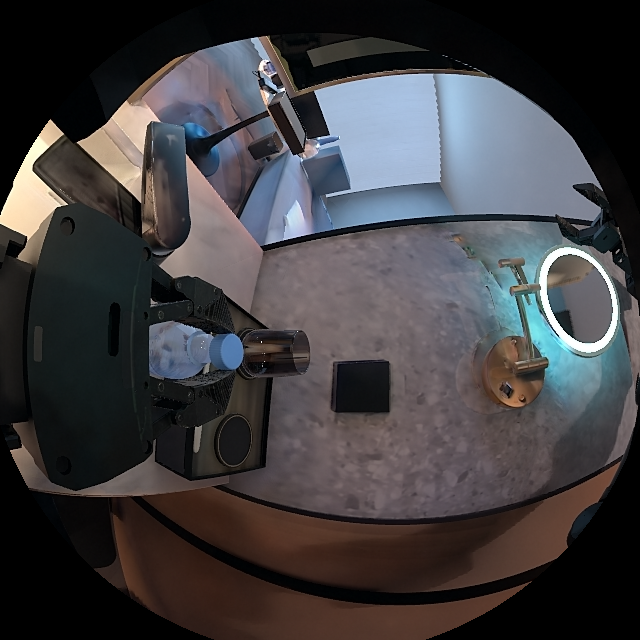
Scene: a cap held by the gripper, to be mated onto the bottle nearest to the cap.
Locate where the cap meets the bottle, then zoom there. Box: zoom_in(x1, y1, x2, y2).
zoom_in(170, 310, 270, 410)
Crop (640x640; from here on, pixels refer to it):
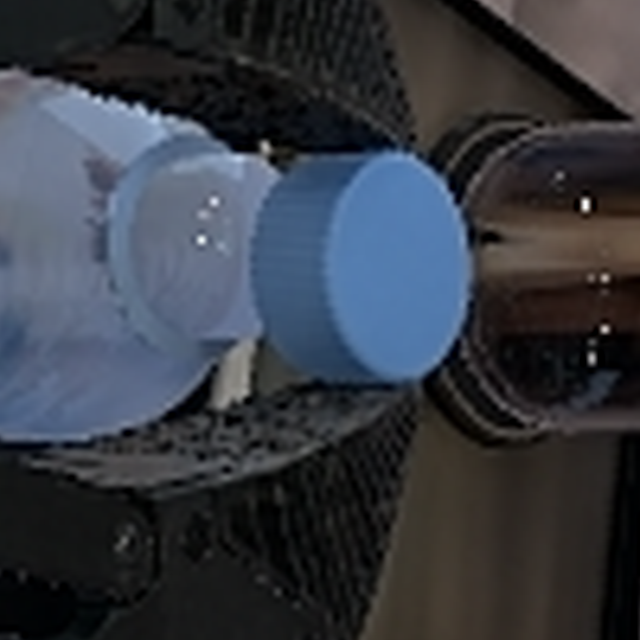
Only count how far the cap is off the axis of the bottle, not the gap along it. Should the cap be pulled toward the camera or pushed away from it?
pulled
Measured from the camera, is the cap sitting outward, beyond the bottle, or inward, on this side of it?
Outward
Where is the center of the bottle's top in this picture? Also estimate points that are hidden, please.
(243,246)
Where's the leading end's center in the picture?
(327,268)
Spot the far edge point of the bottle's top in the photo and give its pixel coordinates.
(306,245)
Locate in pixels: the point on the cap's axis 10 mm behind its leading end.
(382,267)
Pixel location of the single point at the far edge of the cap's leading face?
(398,266)
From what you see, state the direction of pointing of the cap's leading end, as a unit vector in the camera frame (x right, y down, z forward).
[-0.95, 0.08, 0.31]
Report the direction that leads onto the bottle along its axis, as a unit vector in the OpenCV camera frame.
[-0.95, 0.09, 0.32]
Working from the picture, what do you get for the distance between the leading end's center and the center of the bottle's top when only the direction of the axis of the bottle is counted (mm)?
11.2
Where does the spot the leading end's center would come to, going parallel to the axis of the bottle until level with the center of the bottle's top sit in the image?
(270,269)
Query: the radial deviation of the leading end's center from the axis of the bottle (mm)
6.1
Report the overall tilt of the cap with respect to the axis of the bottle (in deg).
0
